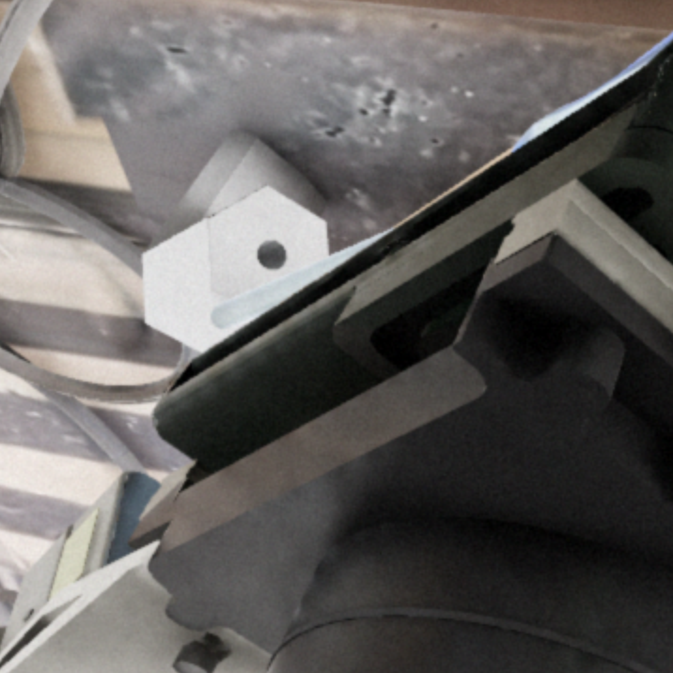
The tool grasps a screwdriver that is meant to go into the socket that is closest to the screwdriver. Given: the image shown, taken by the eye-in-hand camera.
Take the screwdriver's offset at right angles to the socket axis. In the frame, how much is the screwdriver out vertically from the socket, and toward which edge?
9.7 mm, toward the bottom edge
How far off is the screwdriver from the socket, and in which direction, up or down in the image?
9.7 mm down
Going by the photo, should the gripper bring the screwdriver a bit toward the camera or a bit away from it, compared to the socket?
A bit away from the camera, 24.2 mm.
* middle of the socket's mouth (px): (272,255)
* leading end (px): (220,317)
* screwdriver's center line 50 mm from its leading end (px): (315,277)
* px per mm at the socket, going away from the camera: 3.3
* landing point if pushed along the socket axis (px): (210,322)
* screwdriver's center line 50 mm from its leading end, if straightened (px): (314,277)
